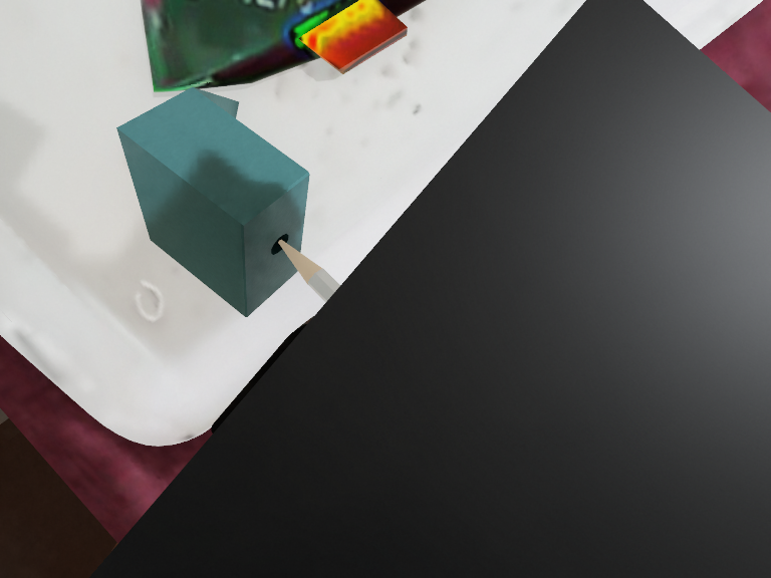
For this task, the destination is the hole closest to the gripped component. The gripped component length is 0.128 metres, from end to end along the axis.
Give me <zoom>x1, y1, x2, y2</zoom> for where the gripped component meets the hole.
<zoom>250, 190, 360, 300</zoom>
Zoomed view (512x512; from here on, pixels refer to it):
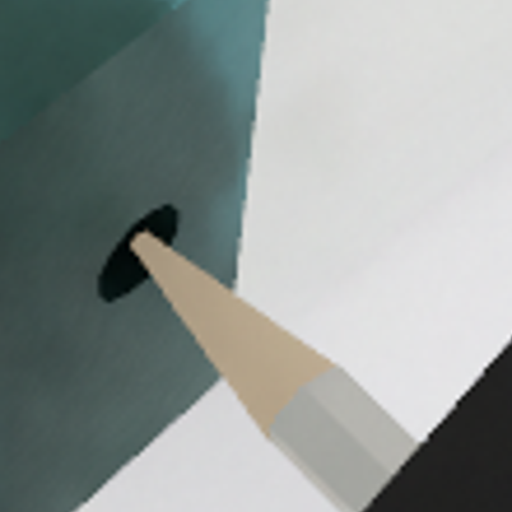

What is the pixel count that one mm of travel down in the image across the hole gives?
17.2

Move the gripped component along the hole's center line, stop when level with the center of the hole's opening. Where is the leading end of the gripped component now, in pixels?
[137, 237]

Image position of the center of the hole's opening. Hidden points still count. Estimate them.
[139, 253]

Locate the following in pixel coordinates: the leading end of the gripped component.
[139, 239]

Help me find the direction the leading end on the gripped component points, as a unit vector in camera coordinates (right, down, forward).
[-0.71, -0.68, 0.17]

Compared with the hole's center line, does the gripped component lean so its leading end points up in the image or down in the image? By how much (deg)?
7° up

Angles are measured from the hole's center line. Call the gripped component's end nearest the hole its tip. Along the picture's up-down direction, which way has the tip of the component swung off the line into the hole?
Upward

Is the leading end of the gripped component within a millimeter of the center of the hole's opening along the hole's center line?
yes

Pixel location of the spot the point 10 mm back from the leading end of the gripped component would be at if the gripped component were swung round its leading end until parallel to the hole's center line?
[271, 340]

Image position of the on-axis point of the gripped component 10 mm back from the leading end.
[257, 356]

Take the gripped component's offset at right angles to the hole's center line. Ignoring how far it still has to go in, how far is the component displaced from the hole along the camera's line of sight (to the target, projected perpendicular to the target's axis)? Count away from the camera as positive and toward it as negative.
-2 mm
